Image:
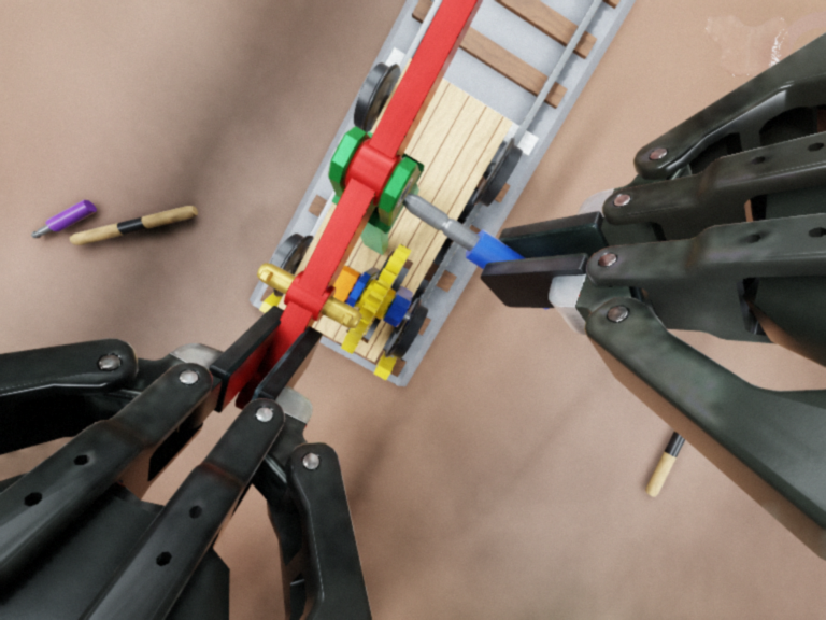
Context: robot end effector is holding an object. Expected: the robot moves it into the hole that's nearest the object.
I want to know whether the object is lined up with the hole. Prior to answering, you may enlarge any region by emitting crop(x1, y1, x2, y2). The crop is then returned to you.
crop(380, 150, 500, 270)
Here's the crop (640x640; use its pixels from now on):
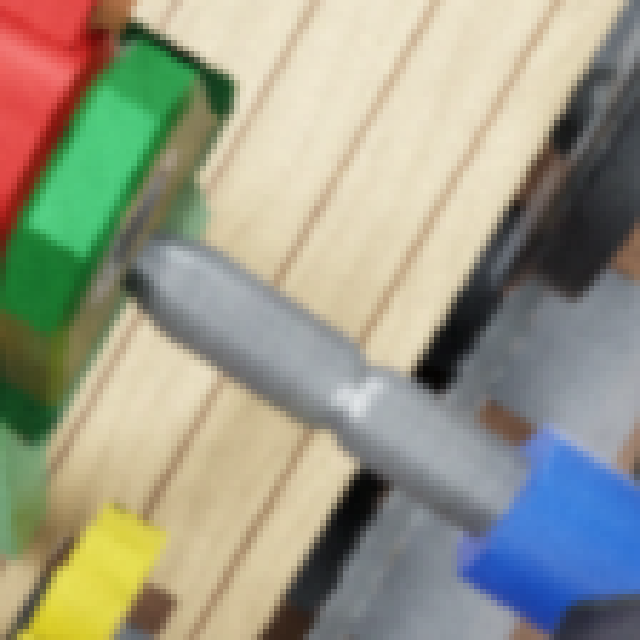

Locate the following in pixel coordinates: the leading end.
[136, 256]

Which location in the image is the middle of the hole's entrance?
[133, 225]

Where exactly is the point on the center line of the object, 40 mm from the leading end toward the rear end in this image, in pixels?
[597, 561]

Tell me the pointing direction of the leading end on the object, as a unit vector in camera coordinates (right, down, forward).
[-0.84, -0.51, -0.18]

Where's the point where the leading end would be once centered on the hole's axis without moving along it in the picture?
[149, 234]

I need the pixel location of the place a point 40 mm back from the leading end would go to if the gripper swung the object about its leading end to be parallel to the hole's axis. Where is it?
[622, 544]

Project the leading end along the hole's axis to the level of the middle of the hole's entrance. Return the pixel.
[120, 247]

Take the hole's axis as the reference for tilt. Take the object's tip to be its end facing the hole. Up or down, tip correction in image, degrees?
Down 2.8°

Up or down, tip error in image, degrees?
Up 2.8°

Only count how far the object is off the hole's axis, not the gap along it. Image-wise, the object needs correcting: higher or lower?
Higher

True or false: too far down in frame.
True

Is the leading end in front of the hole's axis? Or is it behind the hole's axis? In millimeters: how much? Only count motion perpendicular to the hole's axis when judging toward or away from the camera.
Can't tell exactly from this view: somewhere between 15.0 mm in front and 3.0 mm behind. A closer look or another angle would help.

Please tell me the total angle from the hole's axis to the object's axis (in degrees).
5.9 degrees
